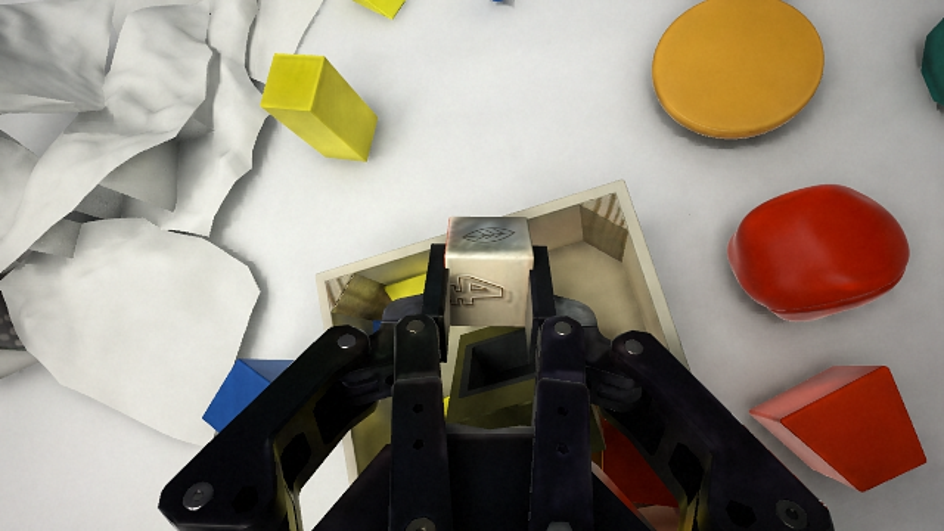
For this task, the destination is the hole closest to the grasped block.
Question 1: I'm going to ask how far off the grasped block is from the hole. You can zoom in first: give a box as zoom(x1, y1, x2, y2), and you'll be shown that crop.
zoom(400, 190, 630, 420)
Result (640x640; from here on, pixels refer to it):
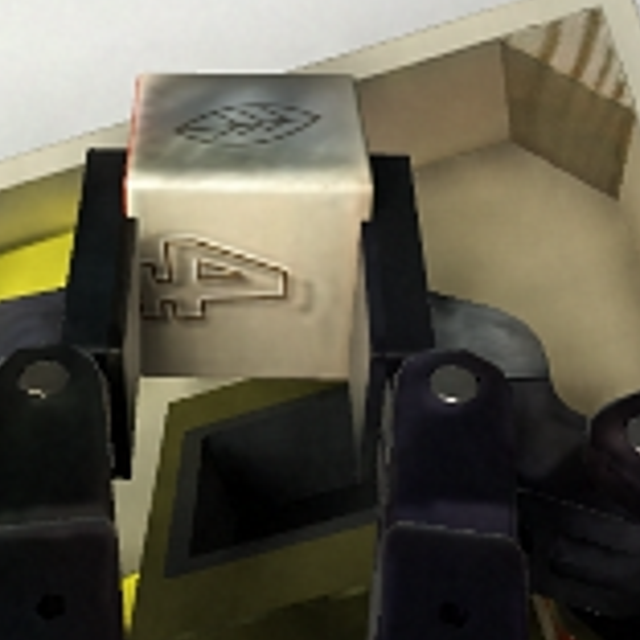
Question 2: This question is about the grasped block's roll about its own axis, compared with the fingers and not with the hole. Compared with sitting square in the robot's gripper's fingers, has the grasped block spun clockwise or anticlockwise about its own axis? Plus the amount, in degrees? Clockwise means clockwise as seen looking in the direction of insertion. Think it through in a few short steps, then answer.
Across its leading end, its midline runs from (135, 312) to (349, 315)
Square in the fingers, that would run from (135, 311) to (349, 315)
So it's rolled about 1° anticlockwise
Answer: 1° anticlockwise
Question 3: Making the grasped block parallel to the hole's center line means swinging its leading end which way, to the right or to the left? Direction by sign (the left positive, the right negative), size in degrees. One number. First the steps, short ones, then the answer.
Leading end at (242, 313)
20 mm back along its center line: (245, 188)
If it were straight, that would be at (191, 184)
The difference has a component of 47.6 px to the right
At about 7.6 px/mm, that's 47.6 / 7.6 = 6.3 mm
Its rear end leans asin(6.3 / 20) = 18° that way, so its leading end points to the left
Answer: -18
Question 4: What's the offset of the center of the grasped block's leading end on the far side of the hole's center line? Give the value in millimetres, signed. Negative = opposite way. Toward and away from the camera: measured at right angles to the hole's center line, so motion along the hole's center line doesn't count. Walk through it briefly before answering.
Leading end at (242, 313), hole at (301, 462)
Gap along the axis ≈ 25.6 mm
Pushed straight in, it lands at (302, 468)
Its miss has a component of 5.3 px nearer to the camera
Scale that way ≈ 3.48 px/mm
Offset = 5.3 / 3.48 = 1.5 mm
Answer: -1.5
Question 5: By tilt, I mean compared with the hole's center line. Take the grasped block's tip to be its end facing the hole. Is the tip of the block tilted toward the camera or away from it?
away
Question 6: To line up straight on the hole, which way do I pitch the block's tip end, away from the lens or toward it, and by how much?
Toward the lens, 15°
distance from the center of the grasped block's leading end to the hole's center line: 1.5 mm
